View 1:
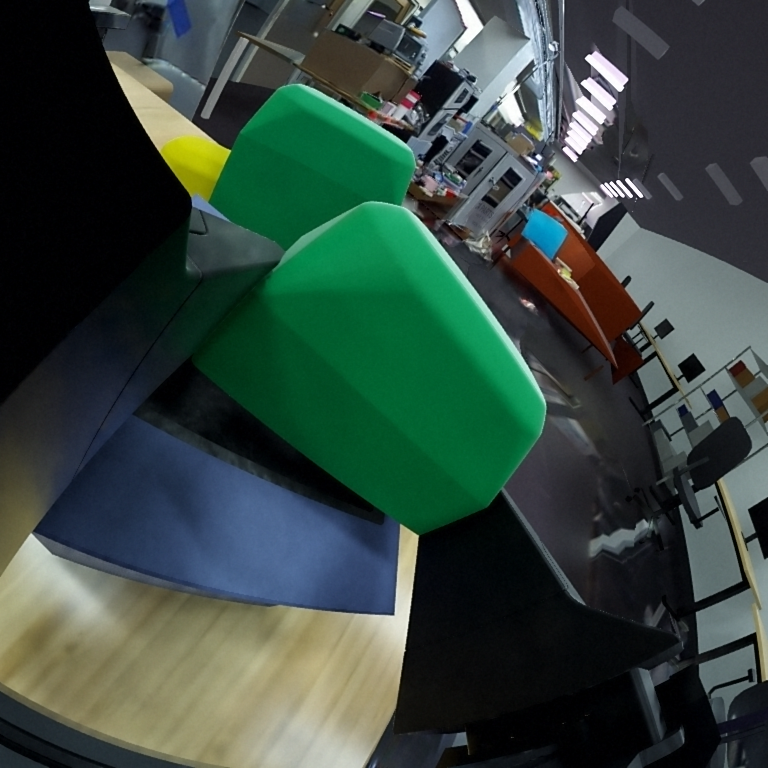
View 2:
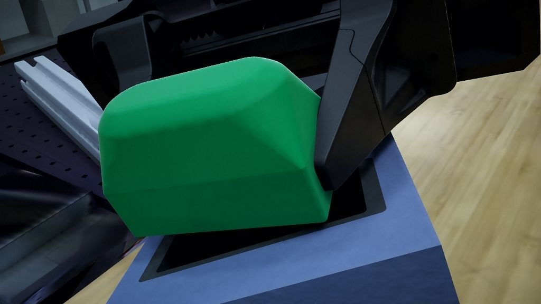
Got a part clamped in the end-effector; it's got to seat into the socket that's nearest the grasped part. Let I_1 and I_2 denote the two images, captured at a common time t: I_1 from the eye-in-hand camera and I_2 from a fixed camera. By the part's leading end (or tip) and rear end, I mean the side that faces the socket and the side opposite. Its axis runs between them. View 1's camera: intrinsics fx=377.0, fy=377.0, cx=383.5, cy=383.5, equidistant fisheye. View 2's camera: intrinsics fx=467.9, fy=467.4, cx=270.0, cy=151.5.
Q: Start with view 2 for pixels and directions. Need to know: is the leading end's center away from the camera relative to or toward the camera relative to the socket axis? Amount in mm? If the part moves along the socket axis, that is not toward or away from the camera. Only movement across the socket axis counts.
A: 3 mm away
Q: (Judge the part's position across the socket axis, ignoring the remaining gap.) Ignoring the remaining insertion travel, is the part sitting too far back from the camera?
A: Yes.
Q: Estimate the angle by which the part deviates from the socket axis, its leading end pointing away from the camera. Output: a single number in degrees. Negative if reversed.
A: +14
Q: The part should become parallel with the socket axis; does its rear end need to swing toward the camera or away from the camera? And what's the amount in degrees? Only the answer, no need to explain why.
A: 14° away
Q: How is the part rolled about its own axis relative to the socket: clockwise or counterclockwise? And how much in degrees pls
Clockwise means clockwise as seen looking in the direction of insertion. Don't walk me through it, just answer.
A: 14° clockwise
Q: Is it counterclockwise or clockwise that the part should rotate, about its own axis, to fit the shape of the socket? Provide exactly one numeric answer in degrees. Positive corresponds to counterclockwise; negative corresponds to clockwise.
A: +14
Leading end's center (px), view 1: (333, 415)
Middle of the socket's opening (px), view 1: (292, 408)
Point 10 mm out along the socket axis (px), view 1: (321, 397)
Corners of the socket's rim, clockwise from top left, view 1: (203, 278), (381, 410), (372, 513), (142, 404)
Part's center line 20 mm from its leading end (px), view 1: (403, 369)
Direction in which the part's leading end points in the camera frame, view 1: [-0.76, 0.50, 0.41]
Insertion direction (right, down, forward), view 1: [-0.79, 0.30, 0.53]
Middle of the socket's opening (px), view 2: (261, 216)
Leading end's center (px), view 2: (236, 193)
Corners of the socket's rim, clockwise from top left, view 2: (184, 219), (357, 164), (367, 211), (155, 273)
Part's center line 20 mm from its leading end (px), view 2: (210, 143)
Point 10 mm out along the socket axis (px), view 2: (249, 188)
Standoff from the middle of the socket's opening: 9 mm
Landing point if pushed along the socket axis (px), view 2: (247, 217)
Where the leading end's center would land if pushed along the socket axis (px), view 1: (306, 424)
